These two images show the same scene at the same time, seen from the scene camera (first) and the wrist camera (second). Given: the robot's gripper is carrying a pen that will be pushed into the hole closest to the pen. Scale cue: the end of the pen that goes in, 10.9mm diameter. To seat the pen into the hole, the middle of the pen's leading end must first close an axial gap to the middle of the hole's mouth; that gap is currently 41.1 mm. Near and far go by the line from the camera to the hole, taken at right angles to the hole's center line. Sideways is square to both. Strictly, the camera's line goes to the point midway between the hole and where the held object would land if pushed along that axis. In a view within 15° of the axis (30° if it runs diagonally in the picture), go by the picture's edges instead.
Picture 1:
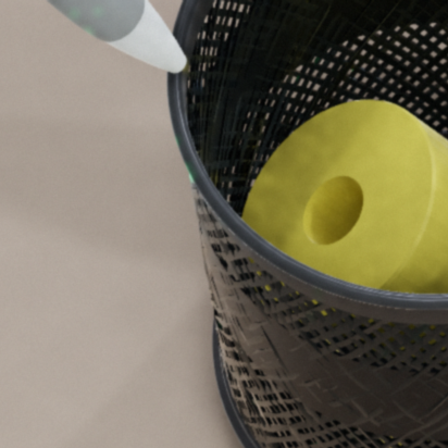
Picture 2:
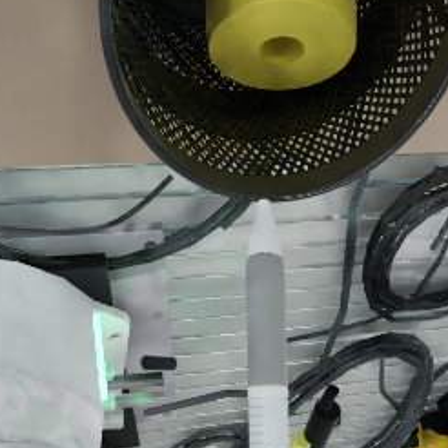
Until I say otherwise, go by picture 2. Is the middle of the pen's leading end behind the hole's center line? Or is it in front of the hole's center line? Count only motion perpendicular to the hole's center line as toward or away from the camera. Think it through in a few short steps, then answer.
Picture 2: leading end at (263, 201), hole at (281, 50)
Picture 1: leading end at (178, 64), hole at (333, 210)
Let g be the gap along the axis, d the offset away from picture 2's camera, and s the offset to the right in picture 2
s ≈ -6.3 mm
In picture 2 it looks 34.0 mm out along the axis: 0.86 g + 0.51 d + 0.01 s = 34.0
In picture 1 it looks -5.5 mm across the axis (down is positive): 0.87 d + 0.5 s = -5.5
Solving: g = 41.2 mm, d = -2.7 mm
Answer: in front
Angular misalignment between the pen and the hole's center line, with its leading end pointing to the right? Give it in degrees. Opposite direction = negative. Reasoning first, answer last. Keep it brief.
Leading end at (263, 201)
50 mm back along its center line: (267, 385)
If it were straight, that would be at (269, 387)
The difference has a component of 1.6 px to the left
At about 3.72 px/mm, that's 1.6 / 3.72 = 0.4 mm
Its back end leans asin(0.4 / 50) = 0° that way
Answer: 0
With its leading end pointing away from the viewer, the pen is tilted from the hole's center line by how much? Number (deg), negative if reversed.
5
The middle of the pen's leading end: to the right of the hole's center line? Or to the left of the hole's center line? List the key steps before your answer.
Leading end at (263, 201), hole at (281, 50)
Gap along the axis ≈ 41.1 mm
Pushed straight in, it lands at (258, 45)
Its miss has a component of 23.3 px to the left
Scale that way ≈ 3.73 px/mm
Offset = 23.3 / 3.73 = 6.2 mm
Answer: left
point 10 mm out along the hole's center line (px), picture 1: (295, 185)
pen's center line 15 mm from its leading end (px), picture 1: (122, 16)
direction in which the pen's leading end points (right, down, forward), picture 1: [0.55, 0.40, 0.73]
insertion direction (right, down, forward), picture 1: [0.62, 0.36, 0.70]
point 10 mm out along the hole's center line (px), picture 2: (283, 88)
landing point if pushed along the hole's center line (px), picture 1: (337, 172)
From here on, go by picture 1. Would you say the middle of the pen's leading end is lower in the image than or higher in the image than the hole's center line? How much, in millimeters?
higher, 5.4 mm
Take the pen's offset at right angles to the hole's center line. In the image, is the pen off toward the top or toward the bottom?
Top
